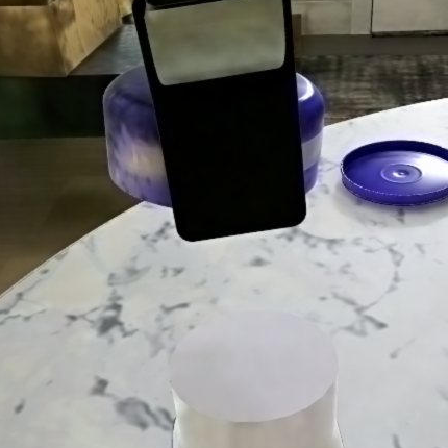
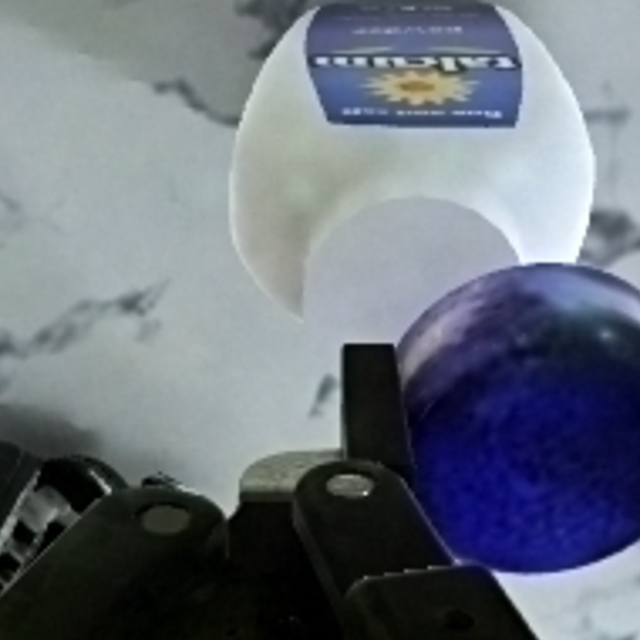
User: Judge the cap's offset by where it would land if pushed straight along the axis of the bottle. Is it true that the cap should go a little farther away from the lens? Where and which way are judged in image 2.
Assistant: Yes
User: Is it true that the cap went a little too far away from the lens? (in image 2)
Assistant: No
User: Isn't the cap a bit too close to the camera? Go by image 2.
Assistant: Yes
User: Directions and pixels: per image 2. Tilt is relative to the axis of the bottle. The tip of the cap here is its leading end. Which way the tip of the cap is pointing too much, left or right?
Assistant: It points too much to the left.
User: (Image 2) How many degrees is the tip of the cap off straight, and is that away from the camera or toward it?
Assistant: 7°, toward the camera
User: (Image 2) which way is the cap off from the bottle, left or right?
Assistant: right
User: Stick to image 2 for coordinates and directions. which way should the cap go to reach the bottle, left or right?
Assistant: left
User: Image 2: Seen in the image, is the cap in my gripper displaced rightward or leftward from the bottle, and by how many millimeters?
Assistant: Rightward, 15.2 mm
